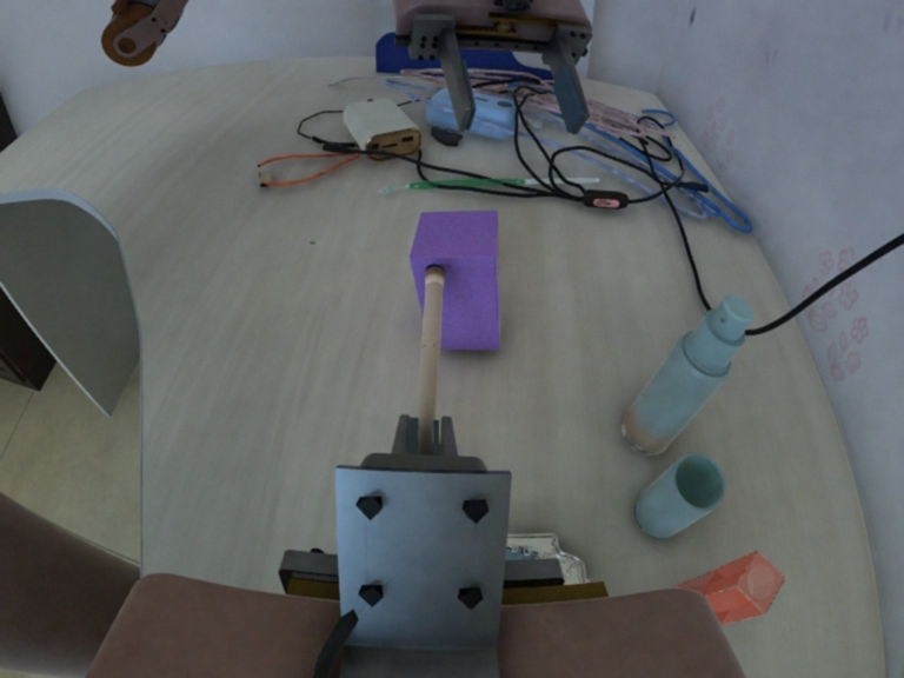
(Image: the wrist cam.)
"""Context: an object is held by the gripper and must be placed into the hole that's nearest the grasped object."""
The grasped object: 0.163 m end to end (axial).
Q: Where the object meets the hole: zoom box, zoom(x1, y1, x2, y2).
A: zoom(390, 210, 510, 330)
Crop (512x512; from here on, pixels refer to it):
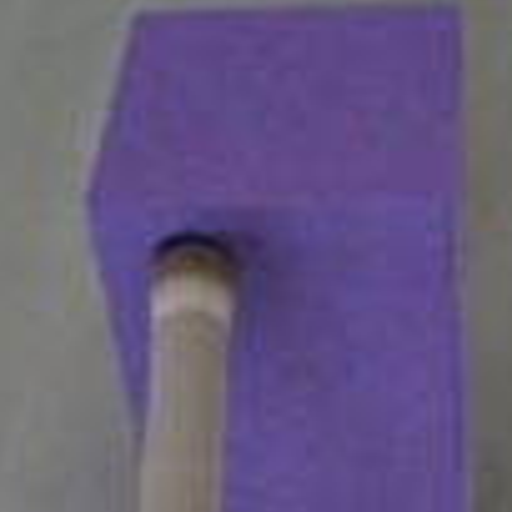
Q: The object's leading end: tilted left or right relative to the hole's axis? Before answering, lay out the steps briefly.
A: Leading end at [196, 255]
30 mm back along its center line: [184, 444]
If it were straight, that would be at [162, 434]
The difference has a component of 23.1 px right
At about 9.02 px/mm, that's 23.1 / 9.02 = 2.6 mm
Its rear end leans asin(2.6 / 30) = 5° that way, so its leading end points left
Answer: left
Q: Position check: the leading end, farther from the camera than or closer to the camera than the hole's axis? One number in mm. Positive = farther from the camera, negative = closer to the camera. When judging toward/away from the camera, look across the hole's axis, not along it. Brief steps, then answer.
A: Leading end at [196, 255], hole at [196, 260]
Gap along the axis ≈ 6.2 mm
Pushed straight in, it lands at [202, 221]
Its miss has a component of 38.9 px closer to the camera
Scale that way ≈ 5.94 px/mm
Offset = 38.9 / 5.94 = 6.5 mm
Answer: -6.5
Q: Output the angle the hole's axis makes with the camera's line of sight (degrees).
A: 43°
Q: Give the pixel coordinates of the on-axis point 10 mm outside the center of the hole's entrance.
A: [185, 314]
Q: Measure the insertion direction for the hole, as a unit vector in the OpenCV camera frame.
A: [0.10, -0.77, 0.63]
